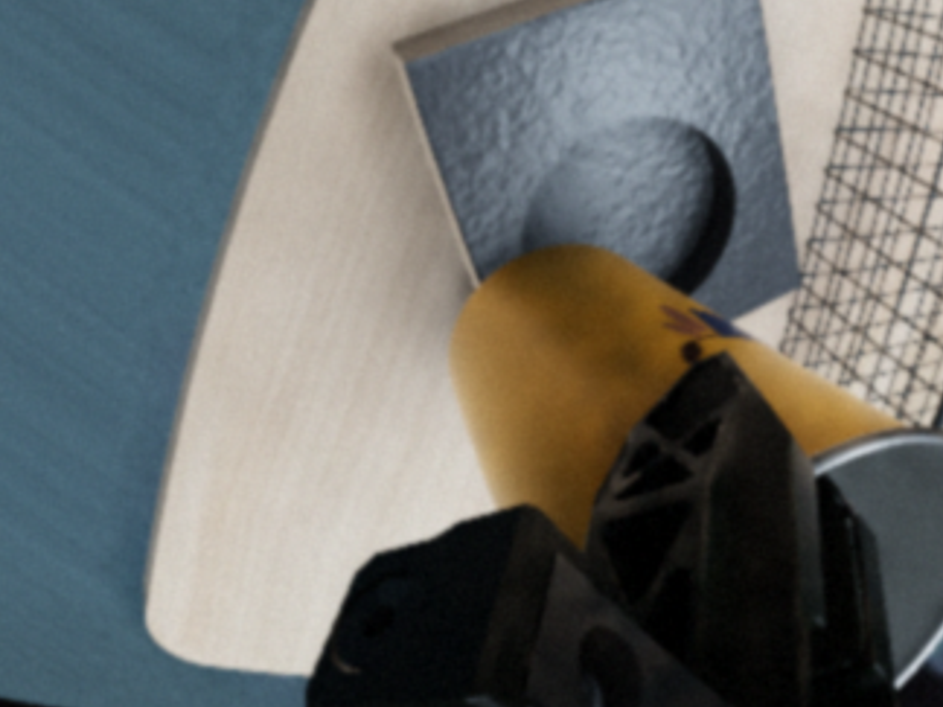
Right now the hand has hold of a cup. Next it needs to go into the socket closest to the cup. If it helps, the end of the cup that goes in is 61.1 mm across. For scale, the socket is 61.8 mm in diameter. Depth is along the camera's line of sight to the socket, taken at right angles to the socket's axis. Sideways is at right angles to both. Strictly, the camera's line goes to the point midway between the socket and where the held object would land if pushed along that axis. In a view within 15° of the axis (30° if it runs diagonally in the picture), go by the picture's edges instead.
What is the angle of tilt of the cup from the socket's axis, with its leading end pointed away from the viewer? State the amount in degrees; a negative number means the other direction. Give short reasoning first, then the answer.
Leading end at [554, 343]
30 mm back along its center line: [602, 403]
If it were straight, that would be at [600, 410]
The difference has a component of 4.6 px toward the viewer
At about 3.06 px/mm, that's 4.6 / 3.06 = 1.5 mm
Its back end leans asin(1.5 / 30) = 3° that way, so its leading end points away from the viewer
=> 3
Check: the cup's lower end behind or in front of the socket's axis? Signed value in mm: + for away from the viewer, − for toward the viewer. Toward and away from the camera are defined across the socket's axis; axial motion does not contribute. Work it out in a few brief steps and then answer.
Leading end at [554, 343], socket at [634, 228]
Gap along the axis ≈ 3.8 mm
Pushed straight in, it lands at [549, 336]
Its miss has a component of 32.0 px away from the viewer
Scale that way ≈ 3.03 px/mm
Offset = 32.0 / 3.03 = 10.6 mm
=> 10.6
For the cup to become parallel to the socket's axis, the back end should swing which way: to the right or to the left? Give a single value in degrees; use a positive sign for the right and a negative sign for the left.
-3
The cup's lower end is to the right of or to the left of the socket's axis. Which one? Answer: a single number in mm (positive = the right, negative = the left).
-35.4
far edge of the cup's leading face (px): [611, 404]
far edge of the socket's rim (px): [685, 299]
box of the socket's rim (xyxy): [521, 116, 735, 329]
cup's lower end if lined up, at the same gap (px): [640, 234]
